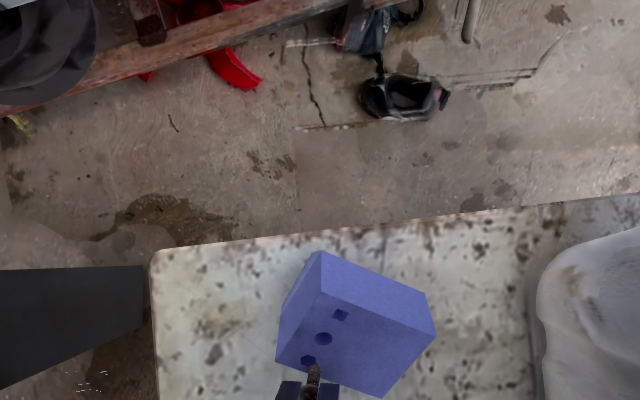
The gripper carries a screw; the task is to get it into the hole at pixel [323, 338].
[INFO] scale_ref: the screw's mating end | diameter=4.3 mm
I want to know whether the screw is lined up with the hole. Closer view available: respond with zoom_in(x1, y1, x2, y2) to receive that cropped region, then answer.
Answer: zoom_in(270, 280, 390, 400)
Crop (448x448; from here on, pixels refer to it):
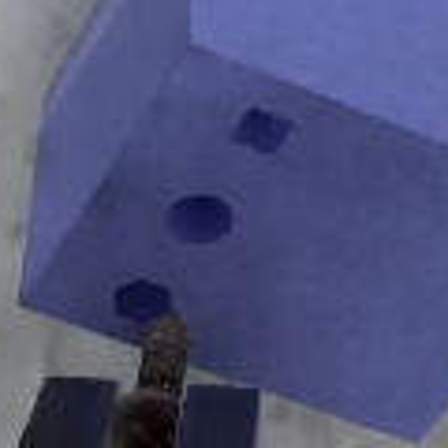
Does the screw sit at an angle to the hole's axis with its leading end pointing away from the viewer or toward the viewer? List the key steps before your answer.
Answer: Leading end at [171, 313]
10 mm back along its center line: [157, 393]
If it were straight, that would be at [169, 403]
The difference has a component of 8.7 px toward the viewer
At about 7.43 px/mm, that's 8.7 / 7.43 = 1.2 mm
Its tail end leans asin(1.2 / 10) = 7° that way, so its leading end points away from the viewer
Final answer: away
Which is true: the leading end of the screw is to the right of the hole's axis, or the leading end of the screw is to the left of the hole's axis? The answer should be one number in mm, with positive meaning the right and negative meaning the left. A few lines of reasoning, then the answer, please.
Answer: Leading end at [171, 313], hole at [199, 219]
Gap along the axis ≈ 3.1 mm
Pushed straight in, it lands at [171, 288]
Its miss has a component of 27.2 px to the left
Scale that way ≈ 10.46 px/mm
Offset = 27.2 / 10.46 = 2.6 mm
Final answer: -2.6
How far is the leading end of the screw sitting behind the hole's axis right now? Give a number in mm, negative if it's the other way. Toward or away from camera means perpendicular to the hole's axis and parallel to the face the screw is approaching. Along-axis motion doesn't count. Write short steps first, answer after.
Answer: Leading end at [171, 313], hole at [199, 219]
Gap along the axis ≈ 3.1 mm
Pushed straight in, it lands at [171, 288]
Its miss has a component of 68.8 px away from the viewer
Scale that way ≈ 7.44 px/mm
Offset = 68.8 / 7.44 = 9.2 mm
Final answer: 9.2
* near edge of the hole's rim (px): [200, 194]
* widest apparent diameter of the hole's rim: 68 px
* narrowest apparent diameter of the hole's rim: 49 px
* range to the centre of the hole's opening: 16.4 cm
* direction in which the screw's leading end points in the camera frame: [0.12, -0.38, 0.92]
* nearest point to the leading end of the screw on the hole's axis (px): [199, 244]
